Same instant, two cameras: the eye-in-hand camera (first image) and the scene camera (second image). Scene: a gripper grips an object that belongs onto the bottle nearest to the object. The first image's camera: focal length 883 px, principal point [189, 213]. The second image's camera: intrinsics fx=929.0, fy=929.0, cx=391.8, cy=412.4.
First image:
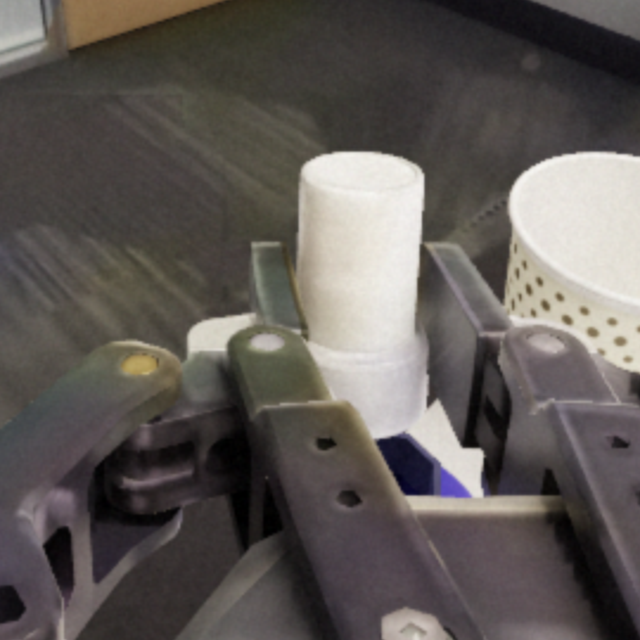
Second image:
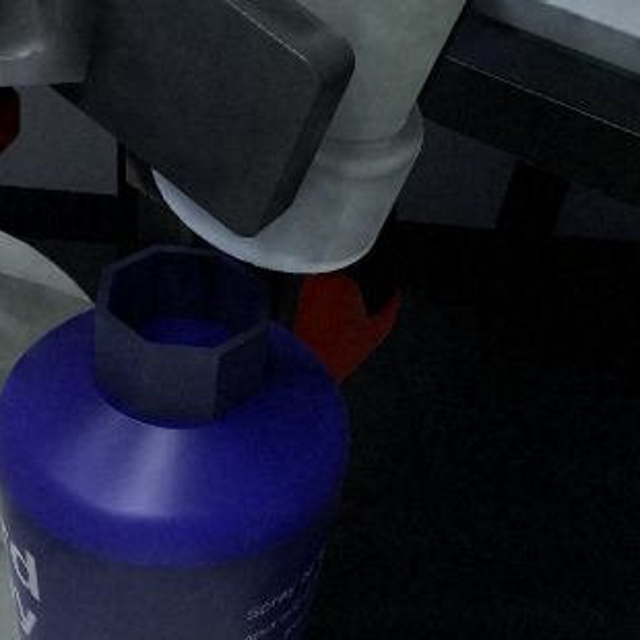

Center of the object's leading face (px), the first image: [350, 395]
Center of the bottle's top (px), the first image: [385, 472]
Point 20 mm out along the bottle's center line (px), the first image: [396, 405]
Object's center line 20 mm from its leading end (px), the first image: [355, 305]
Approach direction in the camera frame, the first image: [0.03, 0.80, 0.59]
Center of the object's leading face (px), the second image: [269, 187]
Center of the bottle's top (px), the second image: [185, 296]
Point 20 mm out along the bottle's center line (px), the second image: [193, 160]
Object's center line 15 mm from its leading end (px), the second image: [311, 86]
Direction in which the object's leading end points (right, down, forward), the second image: [-0.40, 0.57, 0.72]
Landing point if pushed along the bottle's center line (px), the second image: [256, 289]
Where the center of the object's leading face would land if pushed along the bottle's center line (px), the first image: [344, 448]

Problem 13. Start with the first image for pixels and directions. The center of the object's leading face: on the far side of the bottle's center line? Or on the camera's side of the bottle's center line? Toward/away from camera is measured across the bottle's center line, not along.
Far side

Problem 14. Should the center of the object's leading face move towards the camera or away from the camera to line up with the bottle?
Towards

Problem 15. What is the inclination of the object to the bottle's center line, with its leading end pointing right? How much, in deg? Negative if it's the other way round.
3

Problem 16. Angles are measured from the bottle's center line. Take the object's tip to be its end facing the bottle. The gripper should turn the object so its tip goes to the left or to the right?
So the tip goes to the left.

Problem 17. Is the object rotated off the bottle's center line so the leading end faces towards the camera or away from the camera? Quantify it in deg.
13° towards

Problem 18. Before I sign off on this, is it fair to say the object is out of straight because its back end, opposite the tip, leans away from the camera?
Yes
